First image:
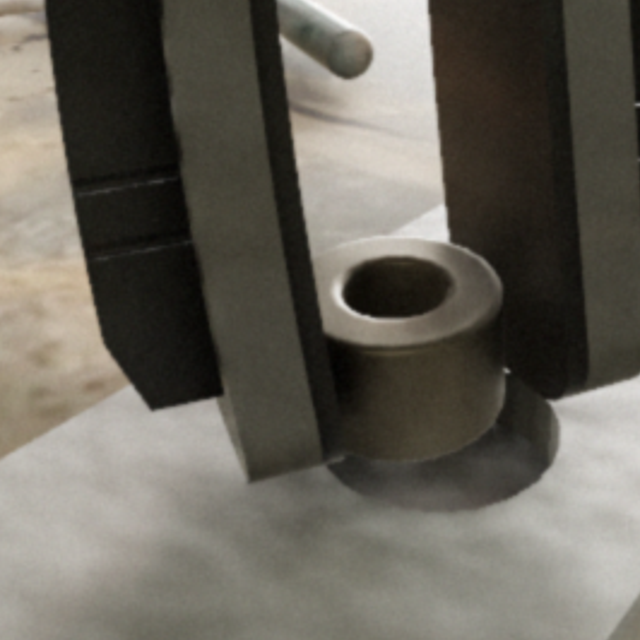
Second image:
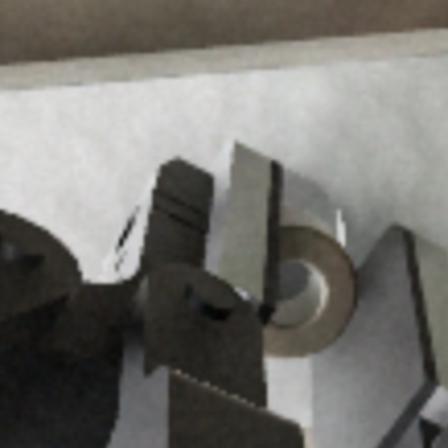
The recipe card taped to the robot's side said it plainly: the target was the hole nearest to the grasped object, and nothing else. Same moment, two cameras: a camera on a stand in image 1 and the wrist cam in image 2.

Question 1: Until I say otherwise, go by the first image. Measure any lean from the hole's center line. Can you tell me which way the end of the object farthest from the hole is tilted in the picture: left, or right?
Left
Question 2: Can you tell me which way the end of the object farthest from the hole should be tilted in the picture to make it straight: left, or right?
Right
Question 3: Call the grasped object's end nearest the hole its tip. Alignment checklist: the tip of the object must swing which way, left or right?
left
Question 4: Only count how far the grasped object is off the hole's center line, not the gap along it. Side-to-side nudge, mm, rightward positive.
2.9 mm
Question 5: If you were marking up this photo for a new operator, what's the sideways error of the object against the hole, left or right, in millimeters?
Left, 2.9 mm
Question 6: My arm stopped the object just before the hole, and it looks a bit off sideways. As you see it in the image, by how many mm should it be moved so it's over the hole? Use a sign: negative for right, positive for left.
-2.9 mm
